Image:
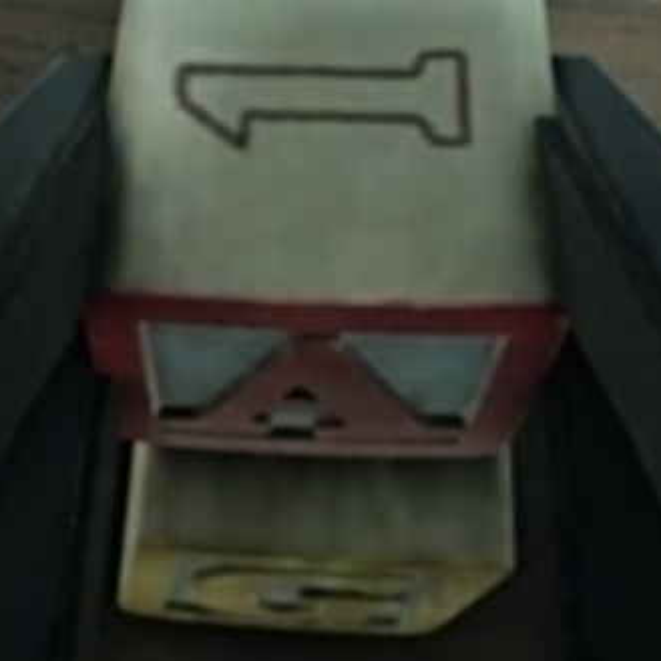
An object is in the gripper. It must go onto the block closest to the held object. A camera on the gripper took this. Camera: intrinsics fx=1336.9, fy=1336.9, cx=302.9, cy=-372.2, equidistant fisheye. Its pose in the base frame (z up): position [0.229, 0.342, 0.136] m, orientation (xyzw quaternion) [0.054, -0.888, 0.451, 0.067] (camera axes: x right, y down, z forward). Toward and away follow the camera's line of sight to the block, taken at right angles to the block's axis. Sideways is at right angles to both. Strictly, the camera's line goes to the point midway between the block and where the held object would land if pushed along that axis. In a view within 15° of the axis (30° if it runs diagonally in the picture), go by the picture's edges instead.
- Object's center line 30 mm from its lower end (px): (334, 95)

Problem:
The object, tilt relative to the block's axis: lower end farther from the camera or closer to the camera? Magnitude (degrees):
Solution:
Farther, 4 degrees

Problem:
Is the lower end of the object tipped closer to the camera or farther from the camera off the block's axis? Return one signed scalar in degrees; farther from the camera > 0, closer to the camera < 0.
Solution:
4

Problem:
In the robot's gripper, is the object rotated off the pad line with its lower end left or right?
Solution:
Left
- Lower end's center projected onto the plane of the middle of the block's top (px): (306, 306)

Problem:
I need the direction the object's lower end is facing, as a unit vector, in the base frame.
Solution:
[-0.13, -0.02, -0.99]

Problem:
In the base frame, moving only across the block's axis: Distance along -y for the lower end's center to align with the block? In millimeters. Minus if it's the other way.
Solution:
-8
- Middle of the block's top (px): (338, 389)
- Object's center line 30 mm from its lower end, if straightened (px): (395, 93)

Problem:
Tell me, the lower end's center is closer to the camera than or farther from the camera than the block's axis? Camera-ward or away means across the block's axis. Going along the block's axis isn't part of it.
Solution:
Farther

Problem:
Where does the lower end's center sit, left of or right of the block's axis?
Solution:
Left

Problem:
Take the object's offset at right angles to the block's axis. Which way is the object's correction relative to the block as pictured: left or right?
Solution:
Right
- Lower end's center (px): (314, 286)
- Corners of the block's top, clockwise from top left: (178, 212), (501, 245), (516, 568), (143, 545)
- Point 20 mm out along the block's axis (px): (392, 291)

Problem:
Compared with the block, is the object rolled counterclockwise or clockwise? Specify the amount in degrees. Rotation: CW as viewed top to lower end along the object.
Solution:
0 degrees

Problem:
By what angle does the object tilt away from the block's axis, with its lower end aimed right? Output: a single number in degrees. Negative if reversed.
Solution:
7
